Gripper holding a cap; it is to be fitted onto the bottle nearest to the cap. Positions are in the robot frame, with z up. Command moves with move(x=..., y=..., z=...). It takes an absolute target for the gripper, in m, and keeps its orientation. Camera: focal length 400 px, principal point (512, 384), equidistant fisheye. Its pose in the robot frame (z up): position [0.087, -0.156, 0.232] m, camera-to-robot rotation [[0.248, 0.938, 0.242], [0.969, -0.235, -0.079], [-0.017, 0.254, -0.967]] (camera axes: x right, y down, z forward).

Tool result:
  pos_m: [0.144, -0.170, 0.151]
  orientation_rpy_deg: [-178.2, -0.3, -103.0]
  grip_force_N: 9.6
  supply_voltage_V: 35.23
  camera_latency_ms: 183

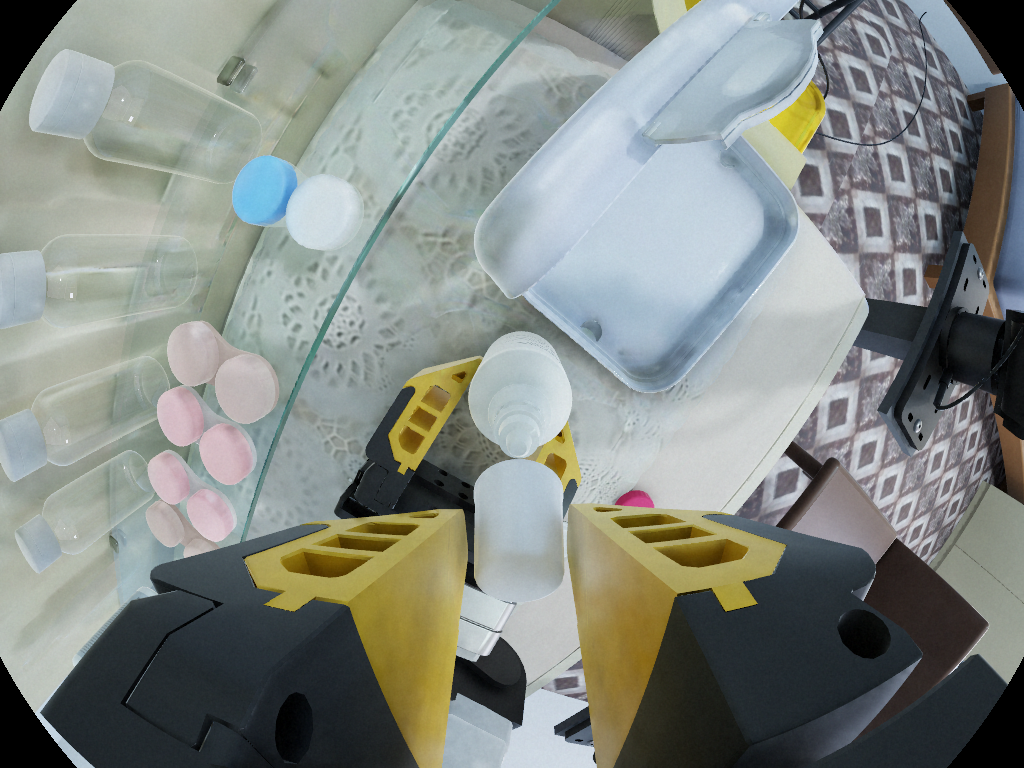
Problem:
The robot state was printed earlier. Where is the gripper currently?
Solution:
[0.144, -0.170, 0.151]
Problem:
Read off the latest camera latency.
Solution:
183 ms
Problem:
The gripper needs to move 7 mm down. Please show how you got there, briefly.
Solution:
Now at [0.144, -0.170, 0.151]
Move by [0.000, 0.000, -0.007]
x: 0.144 + 0.000 = 0.144
y: -0.170 + 0.000 = -0.170
z: 0.151 - 0.007 = 0.144
=> move(x=0.144, y=-0.170, z=0.144)
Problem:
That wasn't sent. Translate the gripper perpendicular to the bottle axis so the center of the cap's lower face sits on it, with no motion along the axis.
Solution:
move(x=0.137, y=-0.168, z=0.151)
